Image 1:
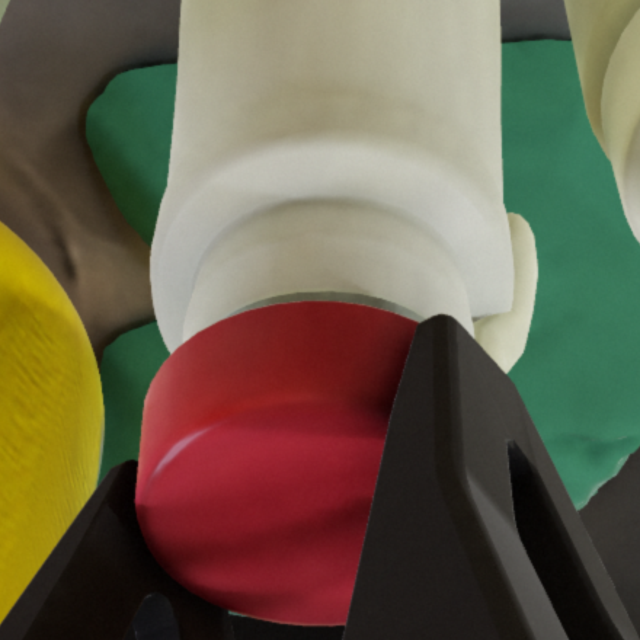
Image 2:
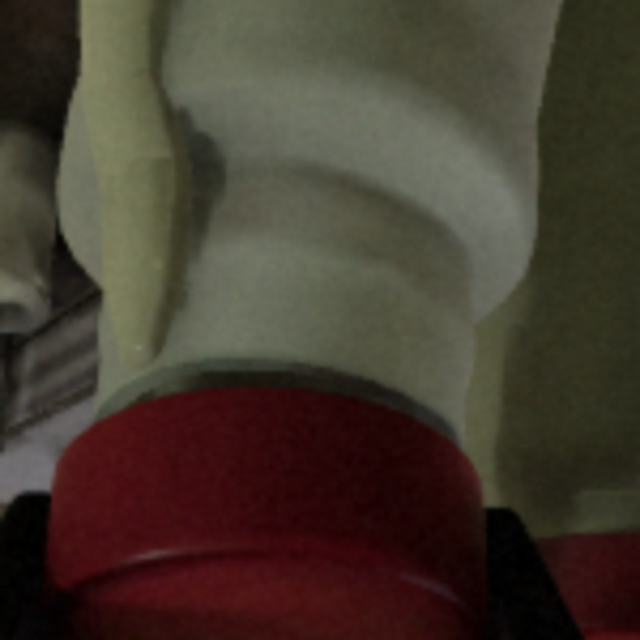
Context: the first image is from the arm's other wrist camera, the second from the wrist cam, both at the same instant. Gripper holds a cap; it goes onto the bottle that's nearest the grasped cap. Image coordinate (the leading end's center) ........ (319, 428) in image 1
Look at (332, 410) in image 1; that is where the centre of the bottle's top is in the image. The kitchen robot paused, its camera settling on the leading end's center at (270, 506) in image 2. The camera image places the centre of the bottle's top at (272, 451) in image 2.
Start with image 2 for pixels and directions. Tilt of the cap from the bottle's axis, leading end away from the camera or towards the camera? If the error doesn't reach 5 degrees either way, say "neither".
away
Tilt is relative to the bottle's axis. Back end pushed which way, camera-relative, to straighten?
Away from the camera.
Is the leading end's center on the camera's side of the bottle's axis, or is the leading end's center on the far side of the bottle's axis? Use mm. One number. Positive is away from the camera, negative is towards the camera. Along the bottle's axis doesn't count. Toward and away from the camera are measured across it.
+2
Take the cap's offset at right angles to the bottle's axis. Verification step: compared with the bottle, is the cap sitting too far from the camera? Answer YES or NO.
YES
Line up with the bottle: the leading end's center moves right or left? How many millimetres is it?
0 mm
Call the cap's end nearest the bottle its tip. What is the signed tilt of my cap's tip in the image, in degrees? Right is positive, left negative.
-3.0°
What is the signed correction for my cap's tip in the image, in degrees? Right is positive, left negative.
3.0°
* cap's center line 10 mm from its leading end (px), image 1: (318, 499)
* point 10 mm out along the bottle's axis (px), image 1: (329, 470)
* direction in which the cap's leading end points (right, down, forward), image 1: [-0.01, -0.74, 0.68]
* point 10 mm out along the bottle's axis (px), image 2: (263, 556)
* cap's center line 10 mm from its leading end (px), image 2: (267, 608)
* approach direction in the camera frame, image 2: [0.06, -0.96, 0.29]
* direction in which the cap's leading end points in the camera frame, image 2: [0.00, -0.92, 0.39]
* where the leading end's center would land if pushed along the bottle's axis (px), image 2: (274, 459)
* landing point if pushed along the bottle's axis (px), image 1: (321, 401)
